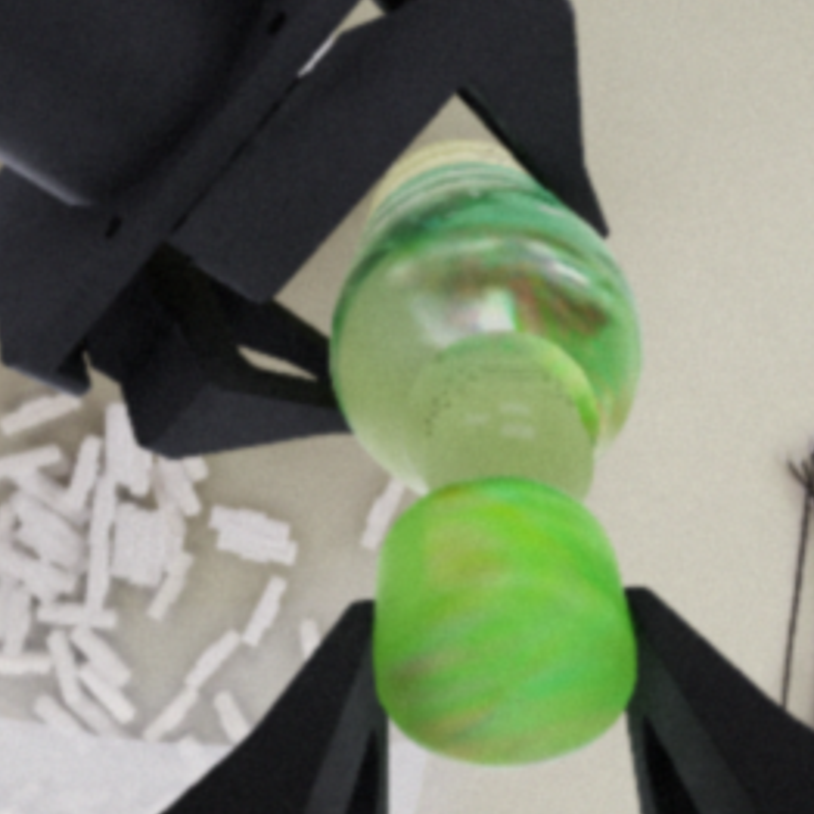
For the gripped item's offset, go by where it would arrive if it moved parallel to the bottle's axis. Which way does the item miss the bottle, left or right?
left
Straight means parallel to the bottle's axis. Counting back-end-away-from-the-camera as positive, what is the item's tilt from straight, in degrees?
10.2 degrees
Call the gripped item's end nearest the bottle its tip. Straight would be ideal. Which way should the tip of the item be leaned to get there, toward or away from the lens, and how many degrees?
Away from the lens, 10.2°
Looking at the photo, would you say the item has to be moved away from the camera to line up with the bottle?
No
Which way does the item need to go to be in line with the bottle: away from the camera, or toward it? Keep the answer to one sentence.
It needs to go toward the camera.
